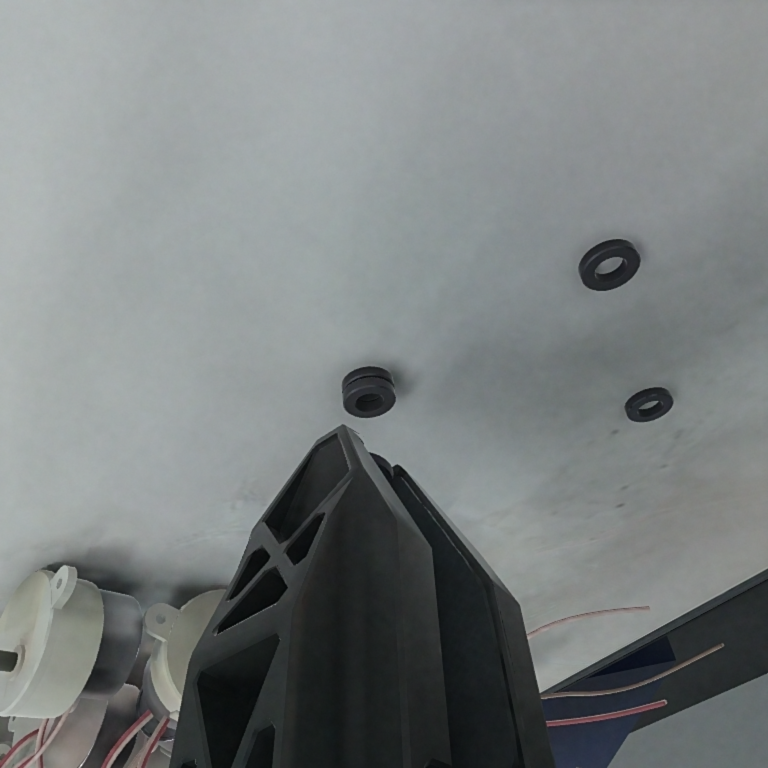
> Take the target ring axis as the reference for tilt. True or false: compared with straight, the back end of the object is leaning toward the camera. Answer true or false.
true
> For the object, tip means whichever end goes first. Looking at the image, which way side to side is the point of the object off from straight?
Right
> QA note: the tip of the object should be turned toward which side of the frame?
Left
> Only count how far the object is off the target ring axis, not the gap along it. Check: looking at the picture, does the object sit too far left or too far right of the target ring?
Too far left
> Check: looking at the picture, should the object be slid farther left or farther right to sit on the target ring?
Farther right
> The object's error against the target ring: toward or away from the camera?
Toward
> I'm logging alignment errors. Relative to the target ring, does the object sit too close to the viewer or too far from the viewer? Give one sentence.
It sits too close to the viewer.
